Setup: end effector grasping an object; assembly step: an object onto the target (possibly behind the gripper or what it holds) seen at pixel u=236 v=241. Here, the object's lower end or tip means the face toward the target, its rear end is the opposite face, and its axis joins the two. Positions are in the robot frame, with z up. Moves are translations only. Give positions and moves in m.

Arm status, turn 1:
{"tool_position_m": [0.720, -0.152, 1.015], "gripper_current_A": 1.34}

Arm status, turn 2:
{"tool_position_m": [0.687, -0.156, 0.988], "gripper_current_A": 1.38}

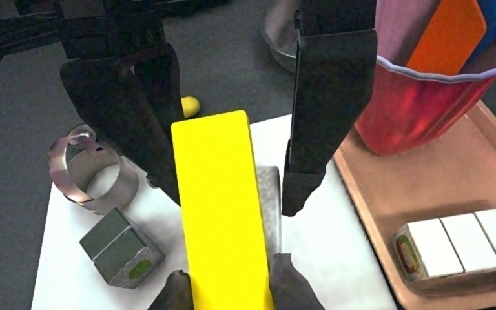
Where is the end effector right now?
[0.687, -0.156, 0.988]
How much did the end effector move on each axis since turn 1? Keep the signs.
[-0.033, -0.004, -0.027]
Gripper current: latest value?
1.38 A
